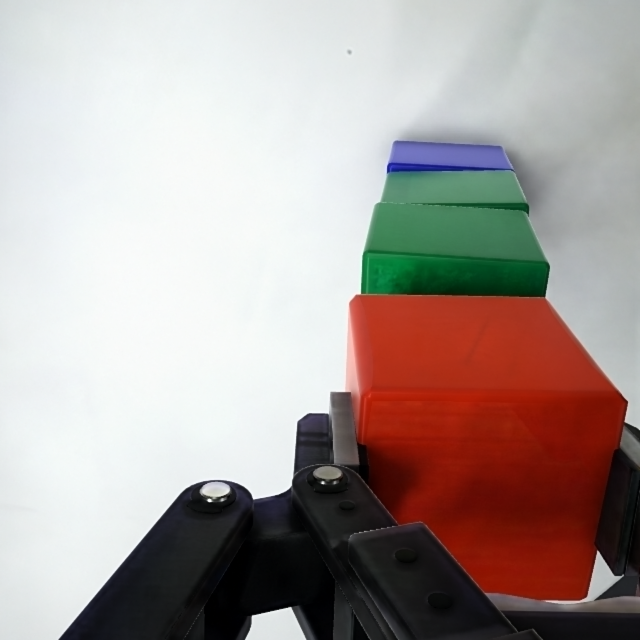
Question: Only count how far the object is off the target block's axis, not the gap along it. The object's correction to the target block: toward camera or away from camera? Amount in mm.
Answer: Toward camera, 3.8 mm.

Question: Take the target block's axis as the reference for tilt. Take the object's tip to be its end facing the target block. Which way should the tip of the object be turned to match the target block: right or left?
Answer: Right

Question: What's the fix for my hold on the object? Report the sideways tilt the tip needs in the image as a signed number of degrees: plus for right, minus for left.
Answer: 8.2°

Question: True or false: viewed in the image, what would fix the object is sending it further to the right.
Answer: True

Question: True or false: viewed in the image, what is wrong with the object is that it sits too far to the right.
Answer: False

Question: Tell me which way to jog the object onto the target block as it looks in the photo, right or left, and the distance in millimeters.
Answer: Right, 2.1 millimeters
